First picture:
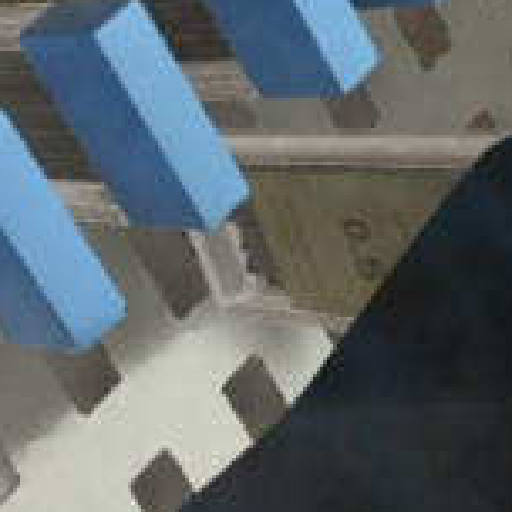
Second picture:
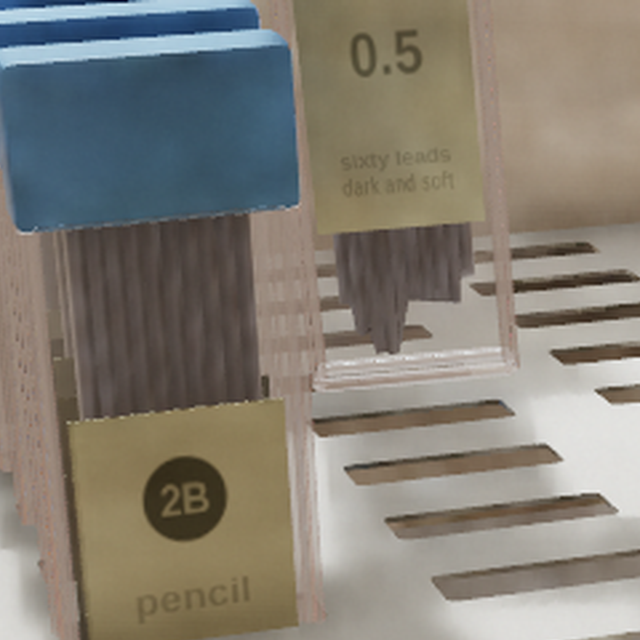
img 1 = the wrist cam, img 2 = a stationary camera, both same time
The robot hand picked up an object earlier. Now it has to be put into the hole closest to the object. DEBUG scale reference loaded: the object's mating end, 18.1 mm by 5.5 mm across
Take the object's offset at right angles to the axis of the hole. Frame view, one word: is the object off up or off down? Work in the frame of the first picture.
up

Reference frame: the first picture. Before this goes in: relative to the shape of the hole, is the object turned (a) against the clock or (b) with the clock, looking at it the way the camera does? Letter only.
b

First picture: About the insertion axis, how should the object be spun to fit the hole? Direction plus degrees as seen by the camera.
CCW 13°

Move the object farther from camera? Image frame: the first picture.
No

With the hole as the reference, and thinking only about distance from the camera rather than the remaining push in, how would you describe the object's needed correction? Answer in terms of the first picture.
Closer to the camera

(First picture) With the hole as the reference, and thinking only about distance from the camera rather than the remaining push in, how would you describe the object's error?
Further from the camera than the target

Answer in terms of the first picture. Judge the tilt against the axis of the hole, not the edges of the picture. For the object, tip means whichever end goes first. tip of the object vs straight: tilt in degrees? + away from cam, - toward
+6°
